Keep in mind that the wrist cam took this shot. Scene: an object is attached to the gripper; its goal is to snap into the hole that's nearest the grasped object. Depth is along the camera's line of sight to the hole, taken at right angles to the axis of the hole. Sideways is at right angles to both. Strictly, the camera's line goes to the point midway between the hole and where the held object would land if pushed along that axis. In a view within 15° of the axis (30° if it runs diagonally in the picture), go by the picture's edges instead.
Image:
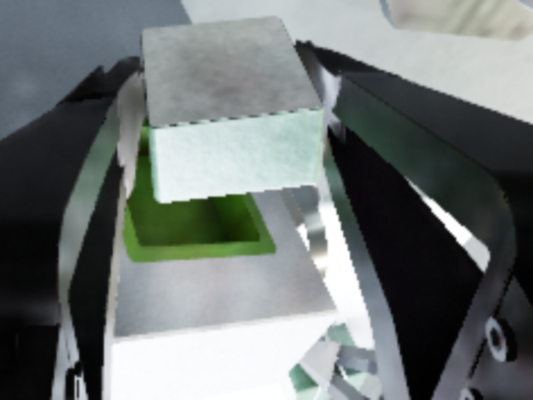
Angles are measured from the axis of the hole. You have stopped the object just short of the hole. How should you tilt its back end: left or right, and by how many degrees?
Right, 25°
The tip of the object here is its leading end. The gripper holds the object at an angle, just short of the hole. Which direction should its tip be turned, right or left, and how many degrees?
Left, 25 degrees
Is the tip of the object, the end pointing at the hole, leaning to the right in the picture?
Yes
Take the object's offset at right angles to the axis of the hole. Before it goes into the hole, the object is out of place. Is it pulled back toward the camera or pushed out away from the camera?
Pulled back
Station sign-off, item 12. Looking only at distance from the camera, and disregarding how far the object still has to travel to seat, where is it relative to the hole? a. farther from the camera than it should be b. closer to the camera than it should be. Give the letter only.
b
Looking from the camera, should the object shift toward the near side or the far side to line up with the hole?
Far side
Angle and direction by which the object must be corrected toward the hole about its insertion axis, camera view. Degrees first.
14° counterclockwise
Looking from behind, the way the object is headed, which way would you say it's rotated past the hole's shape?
Clockwise.
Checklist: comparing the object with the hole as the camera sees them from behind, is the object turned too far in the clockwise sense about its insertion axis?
Yes
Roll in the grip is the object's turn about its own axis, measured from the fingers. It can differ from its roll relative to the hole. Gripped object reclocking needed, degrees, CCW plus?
-3°
